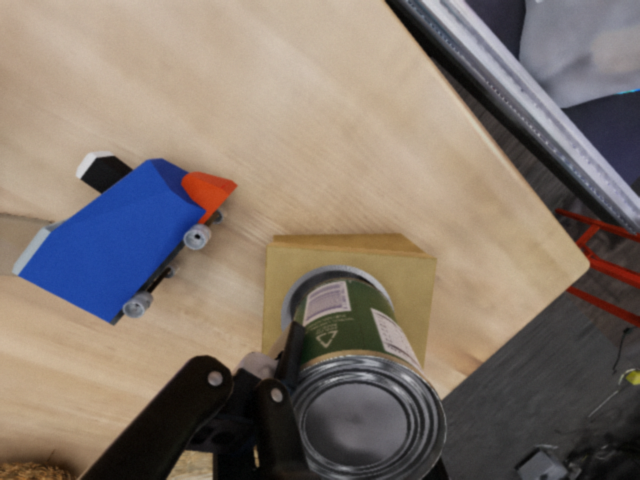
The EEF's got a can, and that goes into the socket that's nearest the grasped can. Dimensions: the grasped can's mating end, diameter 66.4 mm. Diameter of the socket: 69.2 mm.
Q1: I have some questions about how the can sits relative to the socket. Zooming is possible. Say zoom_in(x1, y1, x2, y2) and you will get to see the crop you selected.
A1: zoom_in(250, 190, 500, 440)
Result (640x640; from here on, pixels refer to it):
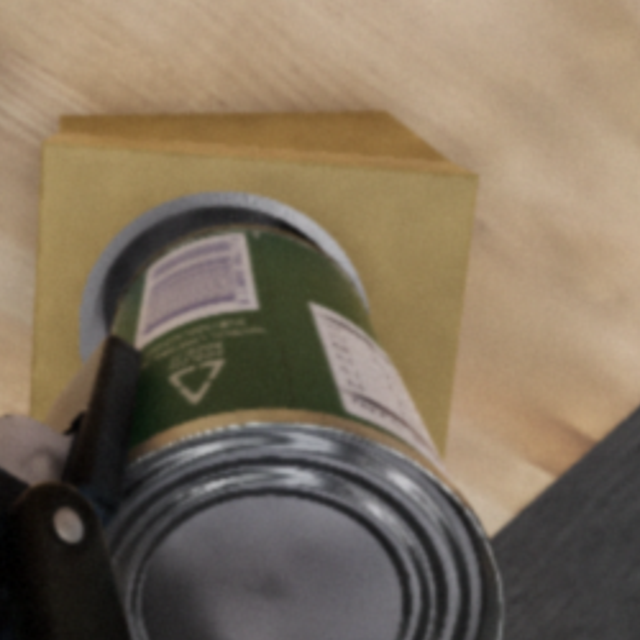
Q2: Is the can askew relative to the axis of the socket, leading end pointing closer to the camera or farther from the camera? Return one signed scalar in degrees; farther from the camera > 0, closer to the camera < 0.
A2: -6
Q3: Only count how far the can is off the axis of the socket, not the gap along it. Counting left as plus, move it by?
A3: 4 mm
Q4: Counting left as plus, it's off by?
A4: -4 mm
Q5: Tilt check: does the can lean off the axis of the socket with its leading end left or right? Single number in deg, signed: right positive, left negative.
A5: -1
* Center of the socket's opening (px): [222, 334]
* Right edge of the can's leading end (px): [370, 340]
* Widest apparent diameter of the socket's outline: 264 px
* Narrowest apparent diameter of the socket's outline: 250 px
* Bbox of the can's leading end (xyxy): [111, 224, 370, 457]
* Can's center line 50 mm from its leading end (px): [256, 492]
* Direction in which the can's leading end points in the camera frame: [0.03, -0.22, 0.98]
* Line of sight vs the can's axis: 31°
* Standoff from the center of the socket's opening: 5 mm
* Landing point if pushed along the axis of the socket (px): [239, 338]
